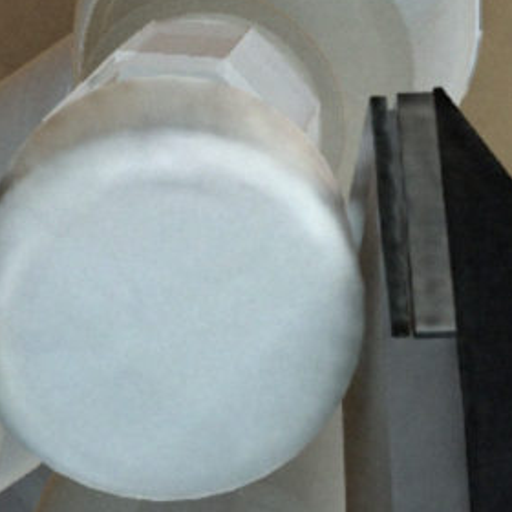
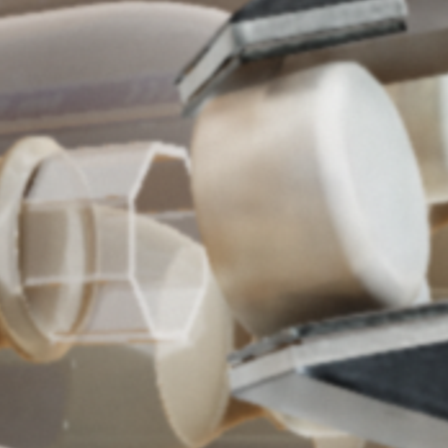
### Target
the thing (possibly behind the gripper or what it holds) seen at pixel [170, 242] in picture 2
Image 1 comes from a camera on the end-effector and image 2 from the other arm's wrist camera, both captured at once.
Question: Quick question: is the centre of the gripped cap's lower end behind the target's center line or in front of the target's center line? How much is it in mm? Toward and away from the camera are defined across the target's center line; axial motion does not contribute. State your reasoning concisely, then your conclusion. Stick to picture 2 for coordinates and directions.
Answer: Picture 2: leading end at (246, 221), target at (170, 242)
Picture 1: leading end at (169, 249), target at (168, 183)
Let g be the gap along the axis, d the offset away from picture 2's camera, and s the offset downward in picture 2
s ≈ -1.9 mm
In picture 2 it looks 9.4 mm out along the axis: 0.92 g + 0.38 d = 9.4
In picture 1 it looks 3.5 mm across the axis (right is positive): 0.61 d - 0.79 s = 3.5
Solving: g = 8.9 mm, d = 3.3 mm
=> behind, 3.3 mm
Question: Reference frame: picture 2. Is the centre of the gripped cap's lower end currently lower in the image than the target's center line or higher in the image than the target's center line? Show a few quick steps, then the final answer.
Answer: Leading end at (246, 221), target at (170, 242)
Gap along the axis ≈ 8.9 mm
Pushed straight on, it lands at (179, 226)
Its miss has a component of 15.1 px toward the top of the picture
Scale that way ≈ 7.8 px/mm
Offset = 15.1 / 7.8 = 1.9 mm
=> higher
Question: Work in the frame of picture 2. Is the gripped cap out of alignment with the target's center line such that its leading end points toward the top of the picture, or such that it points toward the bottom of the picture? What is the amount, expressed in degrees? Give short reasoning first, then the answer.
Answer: Leading end at (246, 221)
10 mm back along its center line: (322, 200)
If it were straight, that would be at (324, 216)
The difference has a component of 15.9 px toward the top of the picture
At about 8.14 px/mm, that's 15.9 / 8.14 = 2.0 mm
Its tail end leans asin(2.0 / 10) = 12° that way, so its leading end points toward the bottom of the picture
=> down, 12 deg
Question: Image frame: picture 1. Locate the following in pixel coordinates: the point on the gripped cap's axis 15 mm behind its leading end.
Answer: (161, 318)
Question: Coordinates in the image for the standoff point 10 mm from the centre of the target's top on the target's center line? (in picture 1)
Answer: (142, 219)
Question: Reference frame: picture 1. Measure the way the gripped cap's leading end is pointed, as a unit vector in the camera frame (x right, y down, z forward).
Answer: [0.03, -0.35, 0.94]
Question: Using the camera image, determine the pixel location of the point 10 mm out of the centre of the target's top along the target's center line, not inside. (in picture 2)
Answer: (245, 237)
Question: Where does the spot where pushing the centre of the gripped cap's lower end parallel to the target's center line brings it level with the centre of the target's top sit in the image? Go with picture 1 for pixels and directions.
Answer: (190, 215)
